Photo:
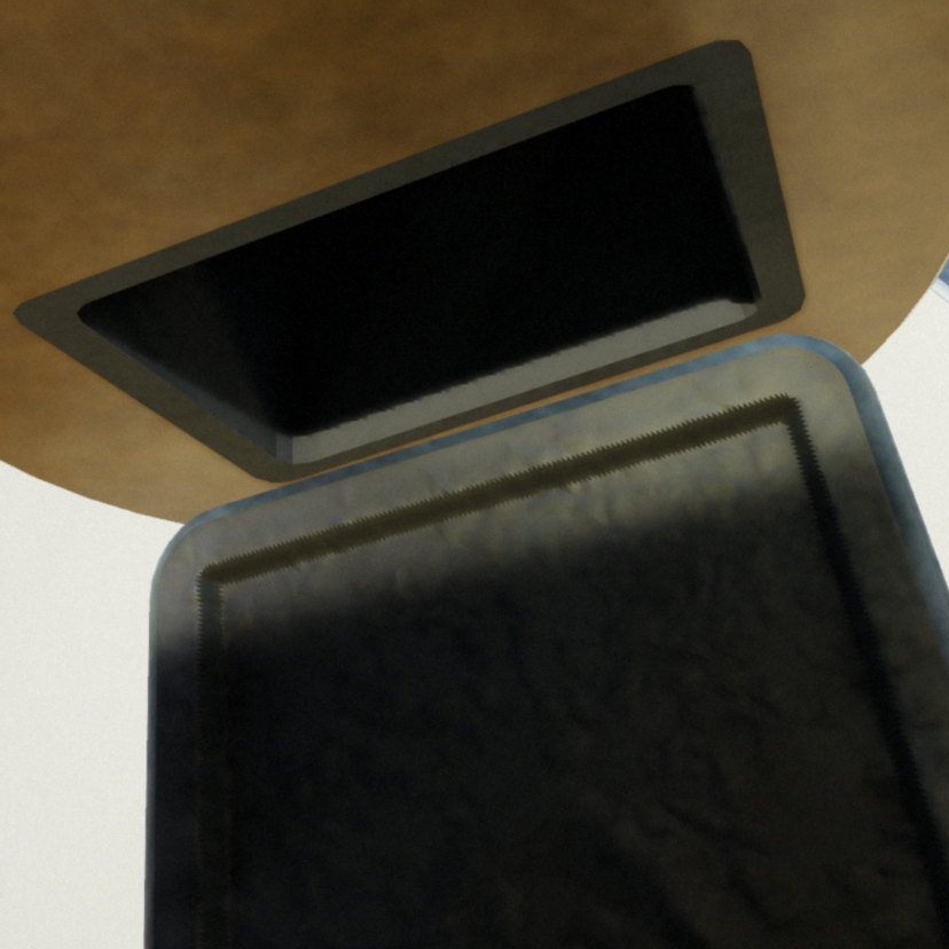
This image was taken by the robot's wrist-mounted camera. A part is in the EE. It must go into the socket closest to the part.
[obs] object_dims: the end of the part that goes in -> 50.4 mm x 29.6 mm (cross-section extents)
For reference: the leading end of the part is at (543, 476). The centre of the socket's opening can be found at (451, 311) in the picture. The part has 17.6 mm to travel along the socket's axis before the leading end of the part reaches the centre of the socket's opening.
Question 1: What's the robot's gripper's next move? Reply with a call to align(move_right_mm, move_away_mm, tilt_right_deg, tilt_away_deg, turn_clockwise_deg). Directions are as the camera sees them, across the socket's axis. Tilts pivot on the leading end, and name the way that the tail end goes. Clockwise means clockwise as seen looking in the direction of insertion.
align(-5.6, 0.2, -1, -7, 1)
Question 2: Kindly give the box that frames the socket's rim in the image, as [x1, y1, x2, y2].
[66, 73, 766, 469]
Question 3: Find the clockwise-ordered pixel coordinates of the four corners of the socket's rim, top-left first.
(66, 311), (696, 73), (766, 312), (290, 469)
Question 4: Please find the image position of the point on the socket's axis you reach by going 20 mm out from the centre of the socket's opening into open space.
(475, 516)
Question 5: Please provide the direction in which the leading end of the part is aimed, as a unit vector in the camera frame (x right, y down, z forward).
[-0.19, -0.87, 0.45]
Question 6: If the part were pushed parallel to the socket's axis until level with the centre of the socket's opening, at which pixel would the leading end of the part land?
(514, 301)
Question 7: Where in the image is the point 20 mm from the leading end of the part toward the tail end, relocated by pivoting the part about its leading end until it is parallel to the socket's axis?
(586, 738)
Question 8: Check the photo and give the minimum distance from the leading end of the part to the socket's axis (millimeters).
6
